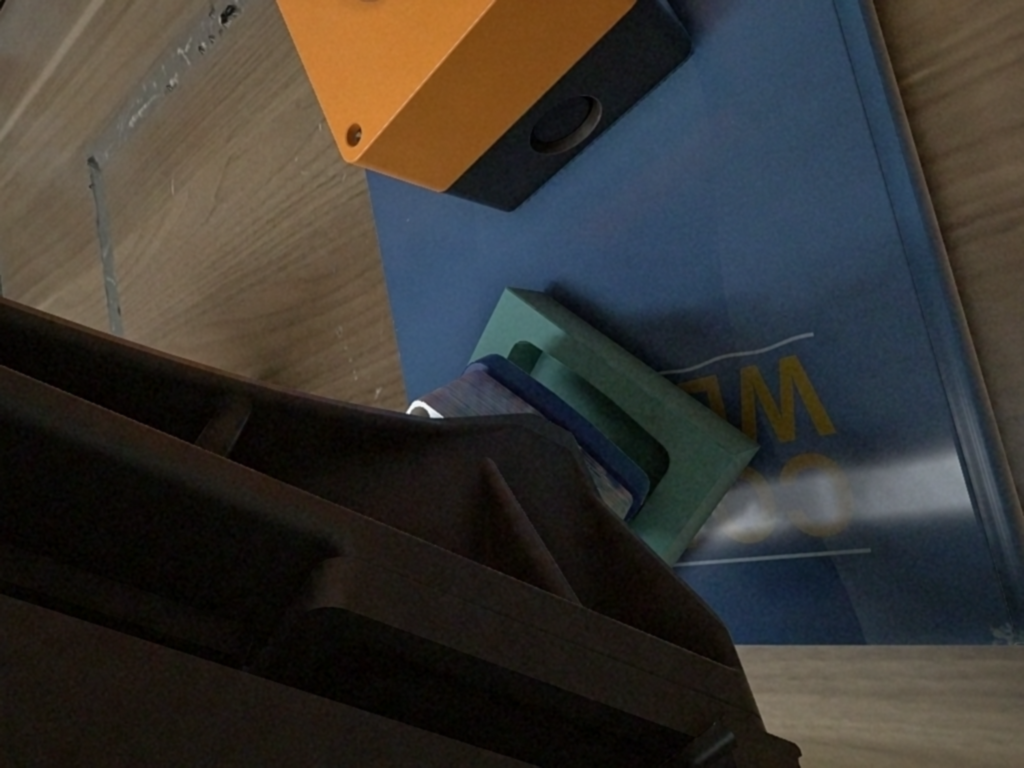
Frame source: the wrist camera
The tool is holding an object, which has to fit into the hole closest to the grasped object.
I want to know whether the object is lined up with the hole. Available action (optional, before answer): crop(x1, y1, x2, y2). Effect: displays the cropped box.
crop(410, 270, 820, 680)
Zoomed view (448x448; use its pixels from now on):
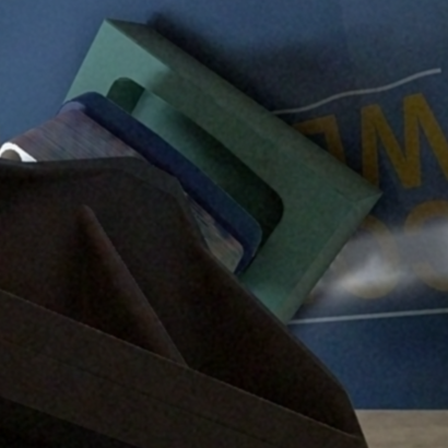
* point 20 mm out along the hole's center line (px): (122, 187)
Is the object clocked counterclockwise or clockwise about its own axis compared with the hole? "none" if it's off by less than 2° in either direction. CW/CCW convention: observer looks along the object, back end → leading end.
clockwise
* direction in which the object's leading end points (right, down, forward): [0.38, -0.24, 0.89]
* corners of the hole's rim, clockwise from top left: (121, 65), (294, 199), (224, 303), (71, 163)
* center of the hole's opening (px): (170, 179)
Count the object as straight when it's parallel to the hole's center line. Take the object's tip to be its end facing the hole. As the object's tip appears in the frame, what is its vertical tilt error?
Tip tilted up
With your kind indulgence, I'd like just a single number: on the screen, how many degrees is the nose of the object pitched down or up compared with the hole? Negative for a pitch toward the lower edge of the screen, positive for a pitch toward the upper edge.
+15°
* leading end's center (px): (149, 192)
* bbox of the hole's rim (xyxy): [71, 65, 294, 303]
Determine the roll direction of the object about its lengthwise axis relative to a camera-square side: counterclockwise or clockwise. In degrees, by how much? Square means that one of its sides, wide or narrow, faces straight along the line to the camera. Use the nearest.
7° counterclockwise
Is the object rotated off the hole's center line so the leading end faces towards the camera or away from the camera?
away
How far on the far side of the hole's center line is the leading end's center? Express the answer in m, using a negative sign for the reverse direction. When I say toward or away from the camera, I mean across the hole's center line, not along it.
-0.0001
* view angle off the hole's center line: 33°
